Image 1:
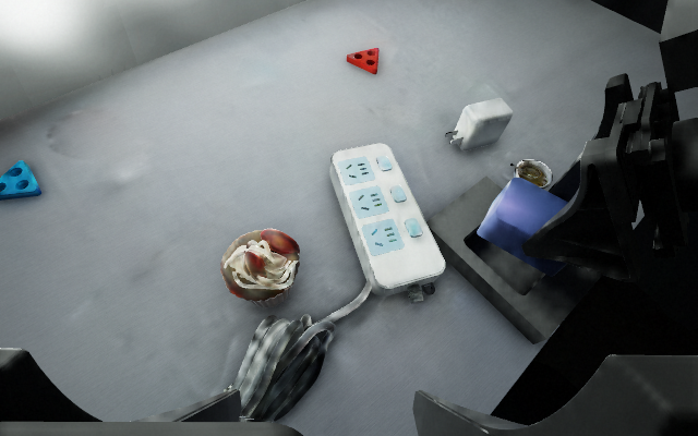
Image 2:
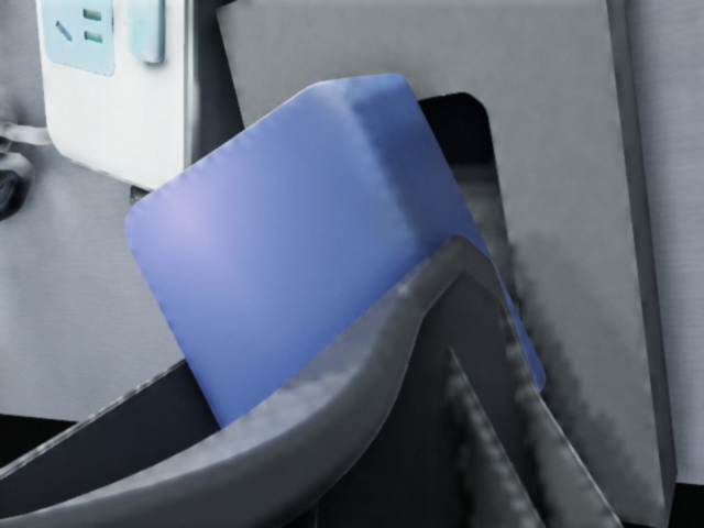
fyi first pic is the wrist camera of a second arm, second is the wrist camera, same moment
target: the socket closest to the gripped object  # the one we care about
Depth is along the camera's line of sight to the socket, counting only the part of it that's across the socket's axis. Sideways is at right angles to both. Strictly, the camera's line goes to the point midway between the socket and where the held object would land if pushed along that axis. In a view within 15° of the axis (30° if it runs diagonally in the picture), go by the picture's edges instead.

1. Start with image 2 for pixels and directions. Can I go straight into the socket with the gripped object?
No. Swing the gripped object's rear end 5 degrees away from the camera, pivoting on its leading end. Twist it 16 degrees clockwise, as seen from its rear end. Move the gripped object 6 mm away from the camera. Then guide it straight in.

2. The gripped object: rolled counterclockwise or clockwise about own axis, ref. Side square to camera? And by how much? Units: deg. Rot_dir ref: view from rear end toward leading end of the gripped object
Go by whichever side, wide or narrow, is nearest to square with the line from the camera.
Clockwise, 10 degrees

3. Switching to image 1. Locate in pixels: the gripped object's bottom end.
(521, 235)

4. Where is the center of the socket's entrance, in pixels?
(509, 250)

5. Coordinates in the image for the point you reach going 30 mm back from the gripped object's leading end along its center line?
(539, 216)

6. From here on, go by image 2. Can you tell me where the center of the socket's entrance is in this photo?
(400, 253)

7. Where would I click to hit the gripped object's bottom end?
(371, 271)

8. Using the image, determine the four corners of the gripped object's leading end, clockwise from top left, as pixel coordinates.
(218, 176), (403, 61), (554, 385), (346, 436)

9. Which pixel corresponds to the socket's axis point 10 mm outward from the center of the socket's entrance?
(382, 264)

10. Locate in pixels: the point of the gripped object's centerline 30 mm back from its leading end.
(304, 317)

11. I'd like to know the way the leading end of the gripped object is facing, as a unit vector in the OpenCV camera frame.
[0.45, -0.28, 0.85]

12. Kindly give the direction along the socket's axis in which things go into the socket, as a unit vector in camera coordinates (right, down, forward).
[0.53, -0.30, 0.80]

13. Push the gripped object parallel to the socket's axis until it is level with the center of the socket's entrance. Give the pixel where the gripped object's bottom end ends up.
(416, 244)

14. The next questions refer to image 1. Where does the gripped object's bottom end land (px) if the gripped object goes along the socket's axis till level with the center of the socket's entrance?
(510, 246)

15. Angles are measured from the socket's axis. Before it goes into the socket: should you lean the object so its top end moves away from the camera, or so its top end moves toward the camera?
toward

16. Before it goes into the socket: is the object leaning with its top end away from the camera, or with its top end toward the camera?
away

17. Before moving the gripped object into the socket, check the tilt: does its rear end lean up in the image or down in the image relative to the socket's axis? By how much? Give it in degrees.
Up, 1 degree

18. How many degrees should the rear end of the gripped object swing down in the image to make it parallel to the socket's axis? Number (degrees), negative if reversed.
1
